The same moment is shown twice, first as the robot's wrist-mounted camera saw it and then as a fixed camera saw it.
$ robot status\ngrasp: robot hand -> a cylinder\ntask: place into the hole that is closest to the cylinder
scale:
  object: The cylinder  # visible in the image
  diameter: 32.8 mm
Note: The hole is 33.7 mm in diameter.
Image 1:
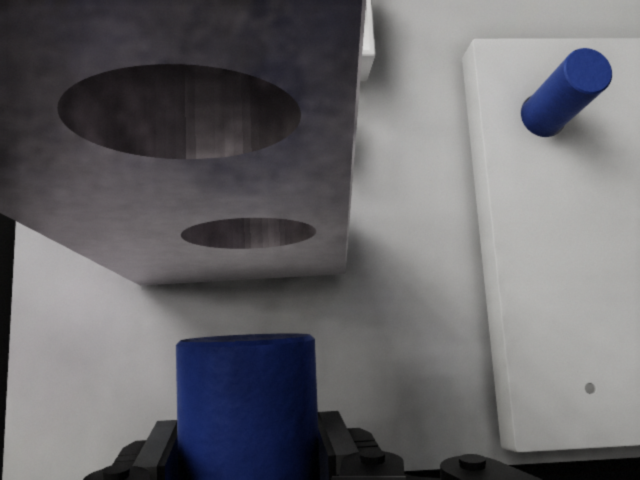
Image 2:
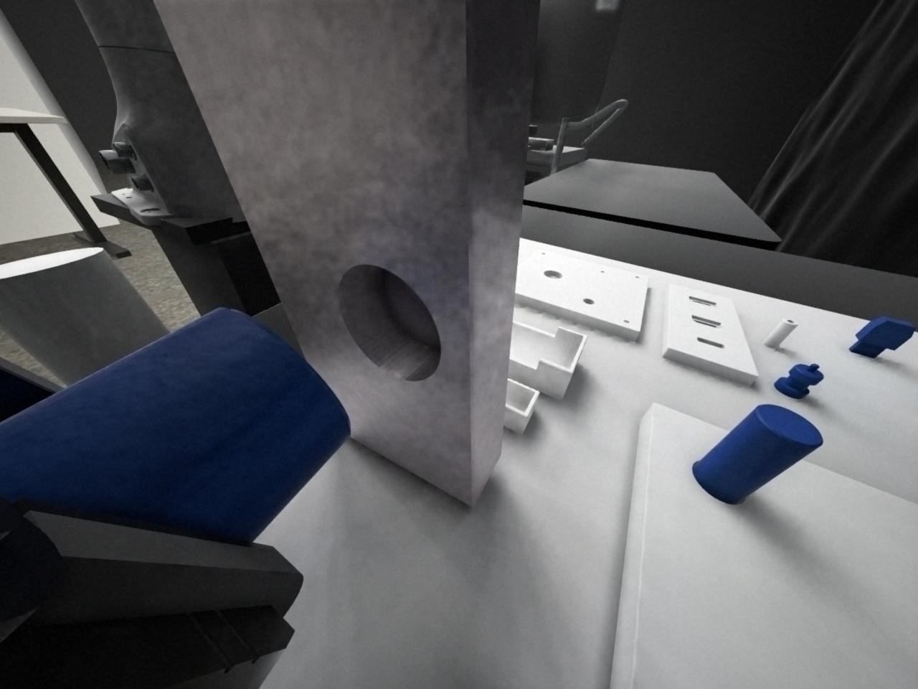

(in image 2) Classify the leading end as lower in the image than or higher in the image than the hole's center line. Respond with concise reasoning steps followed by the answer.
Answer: Leading end at (289, 377), hole at (386, 328)
Gap along the axis ≈ 25.7 mm
Pushed straight in, it lands at (380, 317)
Its miss has a component of 12.1 px up in the image
Scale that way ≈ 3.98 px/mm
Offset = 12.1 / 3.98 = 3.0 mm
=> higher

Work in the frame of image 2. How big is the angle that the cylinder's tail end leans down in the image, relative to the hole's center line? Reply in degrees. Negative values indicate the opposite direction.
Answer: +5

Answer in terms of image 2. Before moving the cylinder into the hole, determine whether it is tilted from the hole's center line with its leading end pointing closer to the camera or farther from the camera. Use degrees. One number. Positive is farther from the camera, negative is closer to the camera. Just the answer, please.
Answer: -5
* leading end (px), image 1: (245, 337)
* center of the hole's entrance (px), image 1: (249, 234)
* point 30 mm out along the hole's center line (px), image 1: (253, 355)
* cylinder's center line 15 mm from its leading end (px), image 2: (209, 439)
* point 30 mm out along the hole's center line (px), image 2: (278, 404)
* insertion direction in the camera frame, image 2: [0.50, -0.51, 0.70]
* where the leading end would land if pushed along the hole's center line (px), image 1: (242, 232)

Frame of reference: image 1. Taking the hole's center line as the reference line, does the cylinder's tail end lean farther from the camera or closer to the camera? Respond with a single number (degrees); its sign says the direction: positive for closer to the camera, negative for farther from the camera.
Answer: -7

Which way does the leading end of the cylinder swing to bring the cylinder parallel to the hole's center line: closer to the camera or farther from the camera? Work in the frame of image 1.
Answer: farther
